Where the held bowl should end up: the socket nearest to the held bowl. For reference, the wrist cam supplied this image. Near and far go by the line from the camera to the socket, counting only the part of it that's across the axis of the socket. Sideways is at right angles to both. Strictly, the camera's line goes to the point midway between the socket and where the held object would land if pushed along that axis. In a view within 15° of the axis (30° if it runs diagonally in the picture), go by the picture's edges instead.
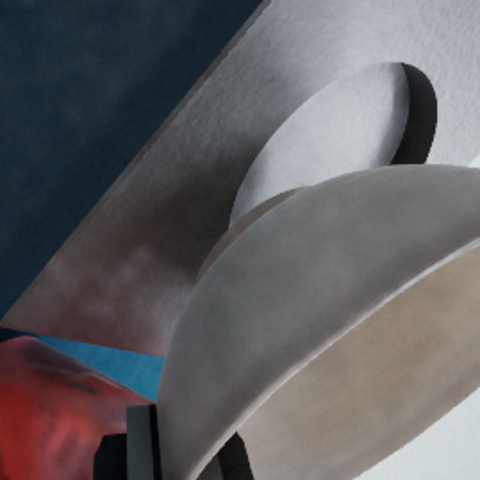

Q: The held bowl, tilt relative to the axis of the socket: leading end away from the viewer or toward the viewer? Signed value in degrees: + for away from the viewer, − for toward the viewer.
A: -1
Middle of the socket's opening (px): [336, 186]
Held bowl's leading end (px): [272, 261]
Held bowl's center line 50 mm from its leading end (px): [383, 396]
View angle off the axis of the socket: 57°
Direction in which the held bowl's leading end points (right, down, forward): [-0.45, -0.66, 0.61]
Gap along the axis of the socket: 10.0 mm
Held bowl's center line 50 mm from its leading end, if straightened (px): [382, 396]
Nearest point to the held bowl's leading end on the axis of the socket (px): [356, 205]
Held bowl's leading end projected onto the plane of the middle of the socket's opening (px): [255, 240]
